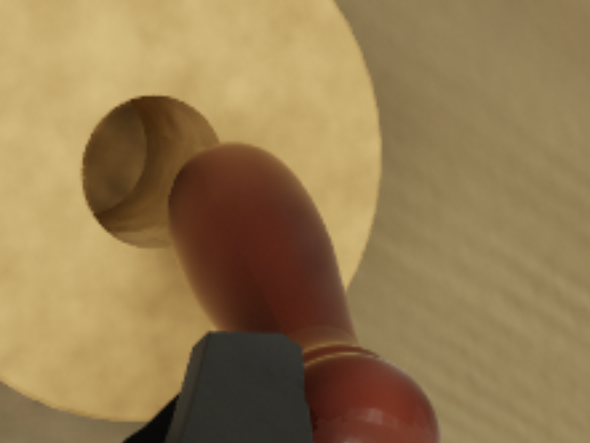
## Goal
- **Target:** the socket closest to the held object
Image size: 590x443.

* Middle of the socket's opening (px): (154, 173)
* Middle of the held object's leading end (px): (229, 199)
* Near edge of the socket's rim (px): (84, 148)
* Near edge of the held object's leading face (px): (172, 177)
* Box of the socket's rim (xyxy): [81, 95, 225, 249]
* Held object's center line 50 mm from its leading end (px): (316, 379)
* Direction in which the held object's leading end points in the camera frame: [-0.23, -0.54, 0.81]
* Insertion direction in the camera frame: [-0.43, -0.30, 0.85]
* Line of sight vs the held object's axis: 24°
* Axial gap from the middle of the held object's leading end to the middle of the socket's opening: 0.64 cm
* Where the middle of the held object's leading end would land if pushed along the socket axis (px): (211, 193)
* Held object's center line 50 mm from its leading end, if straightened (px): (413, 263)
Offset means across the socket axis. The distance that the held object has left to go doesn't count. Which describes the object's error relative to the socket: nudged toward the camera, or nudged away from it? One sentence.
It's nudged away from the camera.
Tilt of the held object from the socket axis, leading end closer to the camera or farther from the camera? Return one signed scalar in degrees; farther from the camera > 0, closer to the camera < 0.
+6
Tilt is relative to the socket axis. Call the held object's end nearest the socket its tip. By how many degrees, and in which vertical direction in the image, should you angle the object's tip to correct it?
17° down
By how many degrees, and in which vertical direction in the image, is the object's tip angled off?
17° up
